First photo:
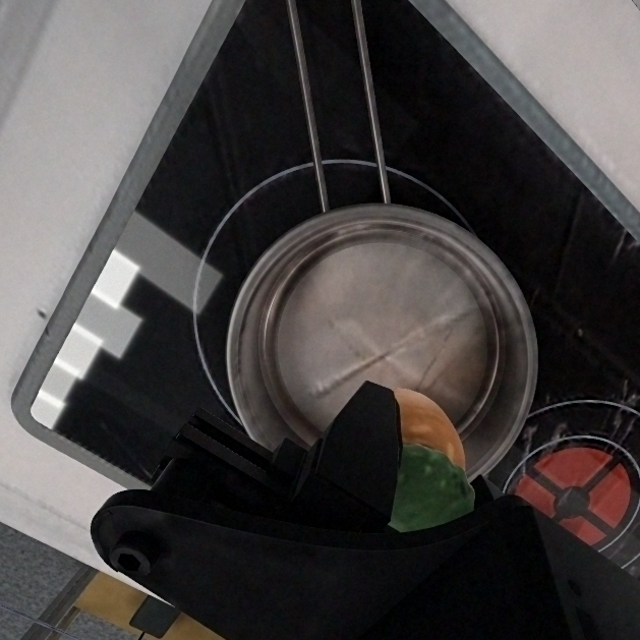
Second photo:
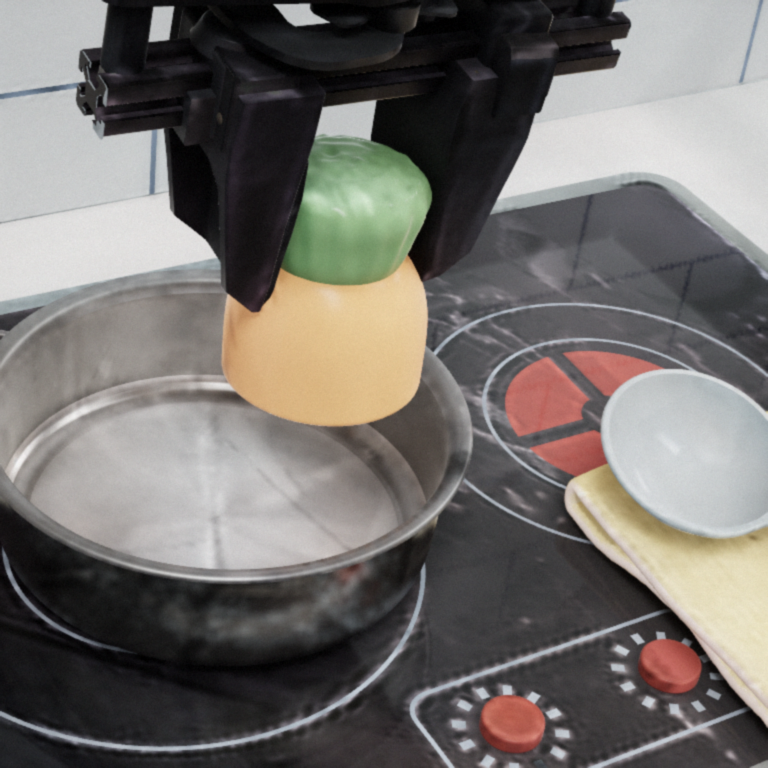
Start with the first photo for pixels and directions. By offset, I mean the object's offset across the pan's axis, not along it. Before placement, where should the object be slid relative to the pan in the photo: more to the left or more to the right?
It should be slid more to the left.
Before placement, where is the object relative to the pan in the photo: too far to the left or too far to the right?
It's too far to the right.
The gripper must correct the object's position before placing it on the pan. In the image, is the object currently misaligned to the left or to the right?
To the right
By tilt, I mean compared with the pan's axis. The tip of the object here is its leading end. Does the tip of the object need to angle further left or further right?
Further right
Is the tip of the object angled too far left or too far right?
Too far left
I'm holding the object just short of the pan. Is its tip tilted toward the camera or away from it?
Away from the camera.
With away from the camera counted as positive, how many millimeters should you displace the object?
-18 mm
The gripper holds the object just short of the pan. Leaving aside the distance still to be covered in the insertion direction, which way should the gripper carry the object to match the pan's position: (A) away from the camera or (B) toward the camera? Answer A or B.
B
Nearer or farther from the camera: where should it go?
nearer
